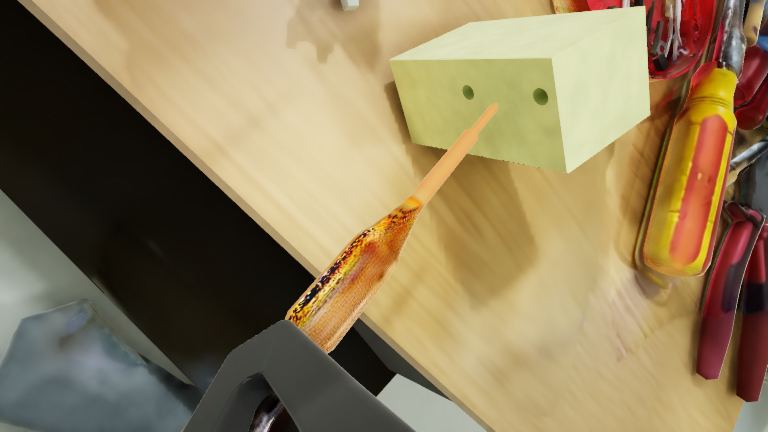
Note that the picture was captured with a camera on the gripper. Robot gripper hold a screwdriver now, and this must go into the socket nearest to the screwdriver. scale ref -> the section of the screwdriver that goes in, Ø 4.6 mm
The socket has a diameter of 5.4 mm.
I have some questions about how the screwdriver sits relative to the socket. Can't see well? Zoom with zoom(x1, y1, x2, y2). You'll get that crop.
zoom(340, 20, 550, 230)
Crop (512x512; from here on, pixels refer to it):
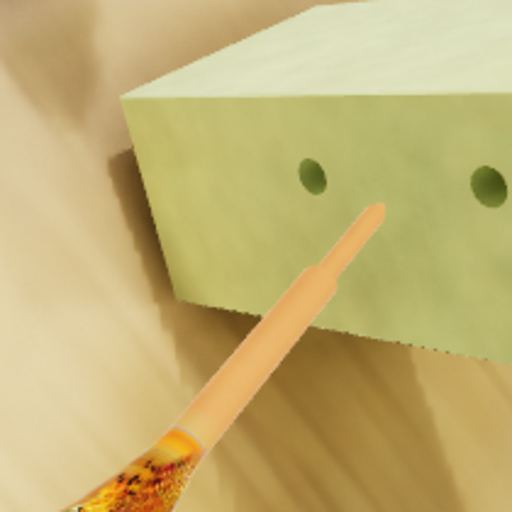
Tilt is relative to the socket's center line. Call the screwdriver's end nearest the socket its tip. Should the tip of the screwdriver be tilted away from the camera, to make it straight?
No
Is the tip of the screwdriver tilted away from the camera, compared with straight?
Yes
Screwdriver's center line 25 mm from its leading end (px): [274, 335]
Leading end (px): [382, 205]
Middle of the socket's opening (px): [489, 187]
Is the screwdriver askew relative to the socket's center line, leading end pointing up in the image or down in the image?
Up
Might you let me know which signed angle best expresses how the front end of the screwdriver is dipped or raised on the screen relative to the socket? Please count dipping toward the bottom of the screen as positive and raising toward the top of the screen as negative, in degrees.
-15°
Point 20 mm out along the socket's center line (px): [376, 254]
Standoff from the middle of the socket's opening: 11.4 mm
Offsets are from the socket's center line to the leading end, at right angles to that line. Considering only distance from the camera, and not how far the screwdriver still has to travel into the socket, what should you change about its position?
Move it closer to the camera
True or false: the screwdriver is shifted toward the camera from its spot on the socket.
False
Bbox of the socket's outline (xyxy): [470, 165, 507, 208]
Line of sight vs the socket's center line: 44 degrees
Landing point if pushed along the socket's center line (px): [444, 169]
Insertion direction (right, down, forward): [0.77, -0.48, 0.42]
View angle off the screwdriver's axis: 46 degrees
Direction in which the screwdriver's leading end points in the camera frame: [0.58, -0.68, 0.45]
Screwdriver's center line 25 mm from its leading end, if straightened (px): [230, 291]
